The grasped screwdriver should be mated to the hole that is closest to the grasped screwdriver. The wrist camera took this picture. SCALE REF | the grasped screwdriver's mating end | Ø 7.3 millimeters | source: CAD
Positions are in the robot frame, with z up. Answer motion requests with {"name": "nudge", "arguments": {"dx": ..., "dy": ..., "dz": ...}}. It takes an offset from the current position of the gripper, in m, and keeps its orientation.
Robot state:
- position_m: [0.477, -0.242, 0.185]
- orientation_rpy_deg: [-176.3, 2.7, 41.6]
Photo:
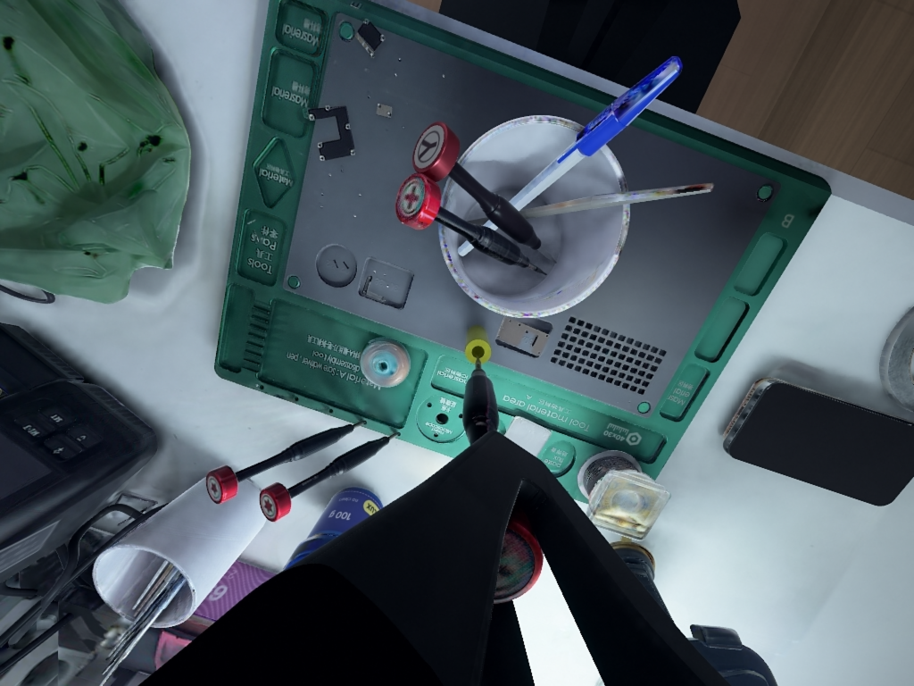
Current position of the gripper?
[0.477, -0.242, 0.185]
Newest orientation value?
[-176.3, 2.7, 41.6]
